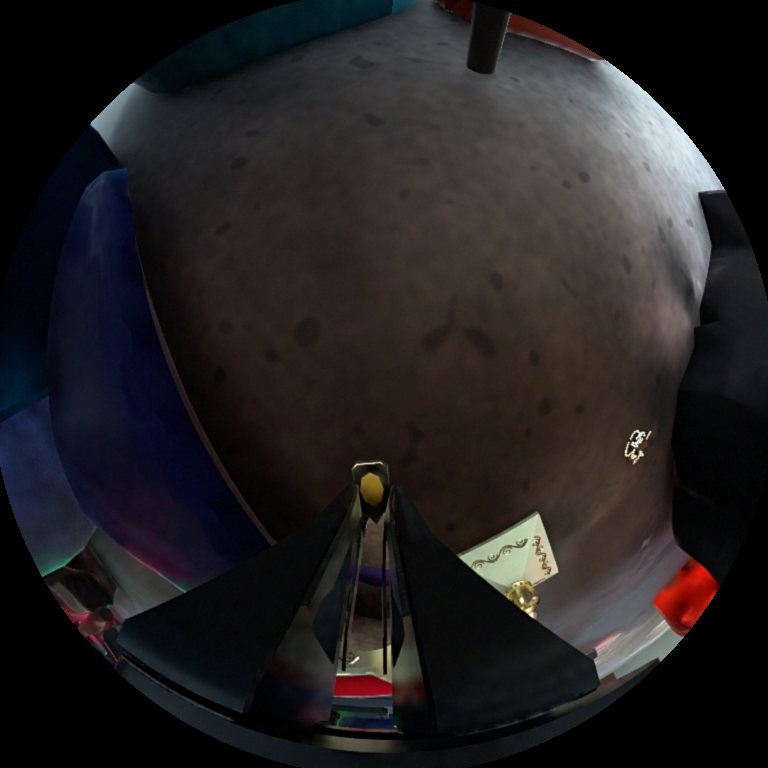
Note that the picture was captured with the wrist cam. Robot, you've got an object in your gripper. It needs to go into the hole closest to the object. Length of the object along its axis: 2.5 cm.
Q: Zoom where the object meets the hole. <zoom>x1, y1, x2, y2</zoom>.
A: <zoom>270, 410, 500, 640</zoom>
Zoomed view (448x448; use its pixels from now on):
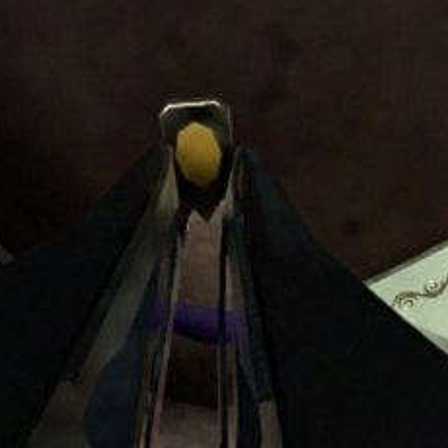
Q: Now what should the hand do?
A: Tilt the object's tail end 17 degrees right and 5 degrees towards the camera, pivoting on its leading end. Shift the object 5 mm right and 6 mm towards the camera. Then guide it straight in.
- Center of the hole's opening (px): x=206, y=324
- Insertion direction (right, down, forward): [-0.19, 0.96, 0.21]
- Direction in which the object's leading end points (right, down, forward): [0.09, 0.99, 0.08]
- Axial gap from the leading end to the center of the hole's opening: 24 mm
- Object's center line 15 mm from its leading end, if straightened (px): x=223, y=158
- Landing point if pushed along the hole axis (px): x=187, y=299
